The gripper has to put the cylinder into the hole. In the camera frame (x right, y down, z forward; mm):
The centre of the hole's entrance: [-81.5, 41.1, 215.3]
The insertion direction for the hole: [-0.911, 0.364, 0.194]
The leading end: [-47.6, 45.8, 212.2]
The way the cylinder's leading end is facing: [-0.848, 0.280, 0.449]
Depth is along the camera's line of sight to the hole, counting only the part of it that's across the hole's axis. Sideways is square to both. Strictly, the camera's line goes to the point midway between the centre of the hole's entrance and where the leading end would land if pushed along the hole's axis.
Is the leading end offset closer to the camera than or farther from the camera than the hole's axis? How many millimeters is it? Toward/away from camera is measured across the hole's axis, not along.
4.1 mm farther

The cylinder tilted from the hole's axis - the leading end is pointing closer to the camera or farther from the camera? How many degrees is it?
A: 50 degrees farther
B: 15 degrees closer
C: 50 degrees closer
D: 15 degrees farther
D

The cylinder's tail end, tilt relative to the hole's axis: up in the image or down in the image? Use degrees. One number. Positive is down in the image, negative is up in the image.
4

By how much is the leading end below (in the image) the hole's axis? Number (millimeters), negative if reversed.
16.7
